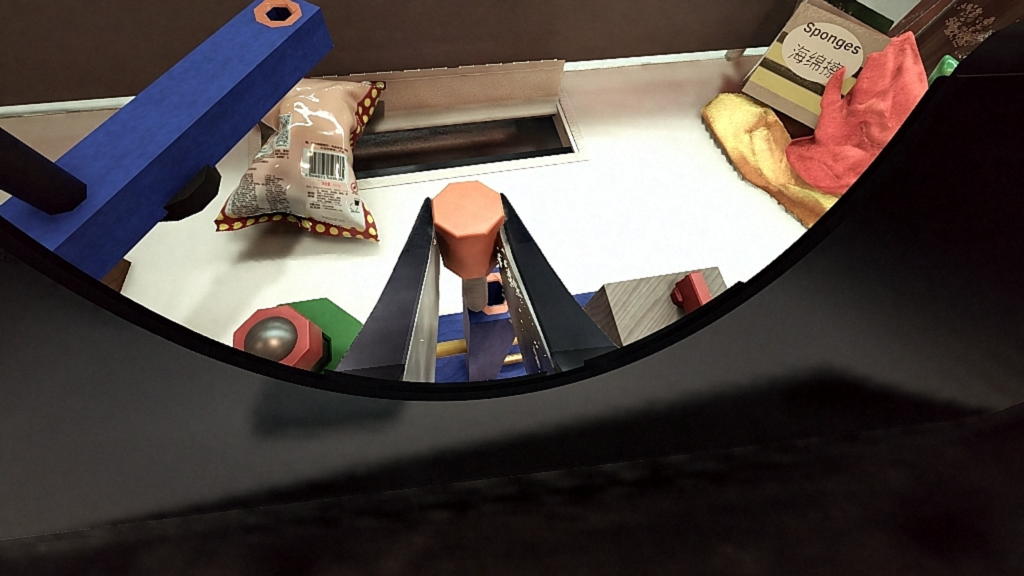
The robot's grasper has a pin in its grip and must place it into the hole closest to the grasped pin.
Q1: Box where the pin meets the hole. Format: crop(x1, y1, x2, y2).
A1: crop(440, 240, 550, 350)
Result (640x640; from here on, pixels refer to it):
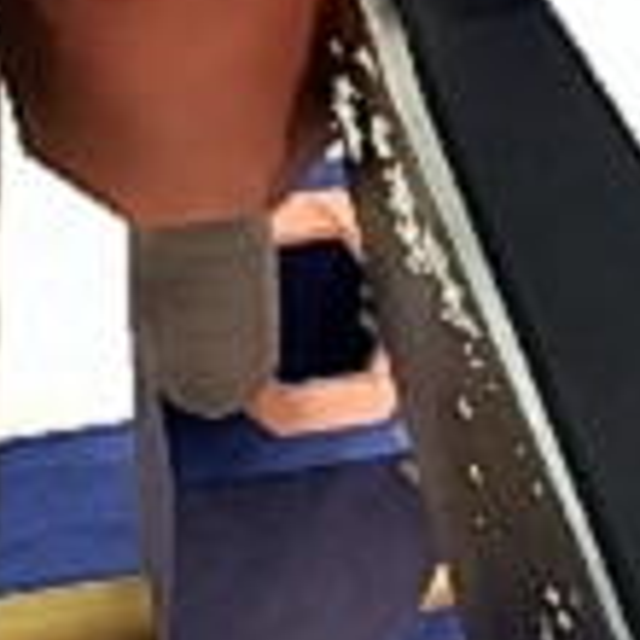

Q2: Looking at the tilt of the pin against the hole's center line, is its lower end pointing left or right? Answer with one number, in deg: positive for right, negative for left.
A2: 4

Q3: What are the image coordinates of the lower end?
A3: (214, 379)

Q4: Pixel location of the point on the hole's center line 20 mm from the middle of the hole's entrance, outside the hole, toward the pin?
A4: (328, 207)

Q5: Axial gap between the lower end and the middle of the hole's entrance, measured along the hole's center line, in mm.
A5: 0.7 mm

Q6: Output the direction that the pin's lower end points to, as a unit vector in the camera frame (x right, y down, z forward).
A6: [-0.05, 0.44, 0.90]

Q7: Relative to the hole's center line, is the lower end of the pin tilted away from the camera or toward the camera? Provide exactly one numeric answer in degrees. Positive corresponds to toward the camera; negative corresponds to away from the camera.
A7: 4

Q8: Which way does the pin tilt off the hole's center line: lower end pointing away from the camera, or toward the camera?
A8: Toward

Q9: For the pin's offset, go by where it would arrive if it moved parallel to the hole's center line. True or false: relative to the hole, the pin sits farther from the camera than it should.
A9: False

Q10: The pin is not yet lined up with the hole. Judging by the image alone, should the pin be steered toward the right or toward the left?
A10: Toward the right

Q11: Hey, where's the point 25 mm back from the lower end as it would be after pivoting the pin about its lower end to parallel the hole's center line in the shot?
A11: (223, 255)

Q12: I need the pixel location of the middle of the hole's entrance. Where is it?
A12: (310, 309)
